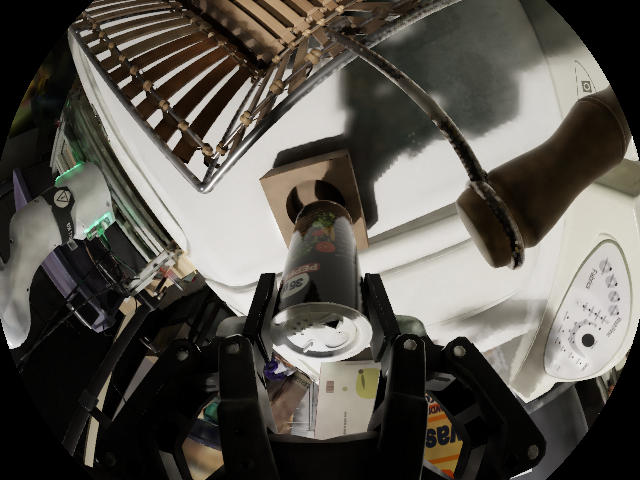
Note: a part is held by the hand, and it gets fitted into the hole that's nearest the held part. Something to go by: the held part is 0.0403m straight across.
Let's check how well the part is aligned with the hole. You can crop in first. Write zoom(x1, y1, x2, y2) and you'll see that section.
zoom(210, 130, 460, 380)
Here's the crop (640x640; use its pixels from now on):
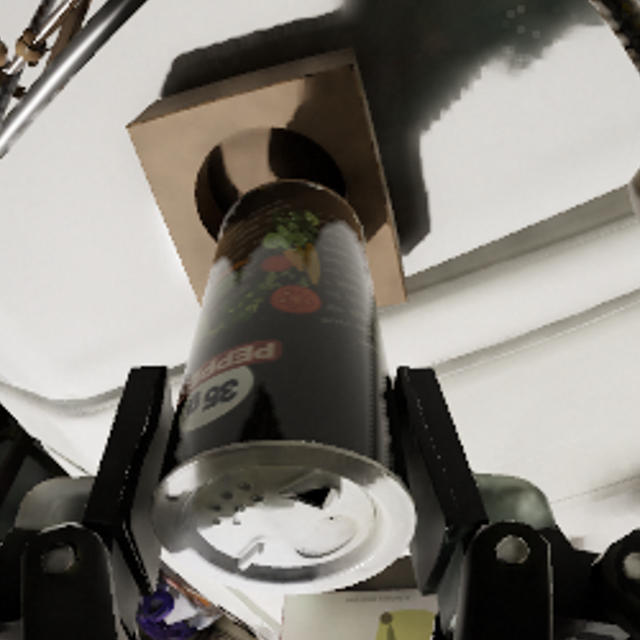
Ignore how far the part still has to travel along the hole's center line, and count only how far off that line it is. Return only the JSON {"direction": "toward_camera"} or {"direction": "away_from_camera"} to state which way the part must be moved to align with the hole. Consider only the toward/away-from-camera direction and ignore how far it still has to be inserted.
{"direction": "toward_camera"}
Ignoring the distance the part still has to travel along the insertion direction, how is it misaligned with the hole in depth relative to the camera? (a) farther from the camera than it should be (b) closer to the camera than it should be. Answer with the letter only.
a
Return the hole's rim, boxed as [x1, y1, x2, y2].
[195, 126, 347, 266]
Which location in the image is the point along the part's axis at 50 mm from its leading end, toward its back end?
(287, 361)
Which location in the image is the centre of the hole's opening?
(269, 200)
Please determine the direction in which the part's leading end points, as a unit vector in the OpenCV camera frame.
[0.03, -0.51, 0.86]
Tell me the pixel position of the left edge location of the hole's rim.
(195, 182)
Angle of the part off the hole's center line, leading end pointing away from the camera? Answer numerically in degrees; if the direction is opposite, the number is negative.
3
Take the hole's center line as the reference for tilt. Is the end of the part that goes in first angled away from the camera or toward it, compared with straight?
away
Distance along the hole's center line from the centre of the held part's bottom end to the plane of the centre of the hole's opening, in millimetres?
12 mm
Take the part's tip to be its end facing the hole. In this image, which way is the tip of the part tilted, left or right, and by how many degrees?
Left, 4 degrees
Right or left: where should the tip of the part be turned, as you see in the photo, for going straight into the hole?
right
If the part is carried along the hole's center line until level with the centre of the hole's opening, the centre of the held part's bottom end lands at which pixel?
(295, 227)
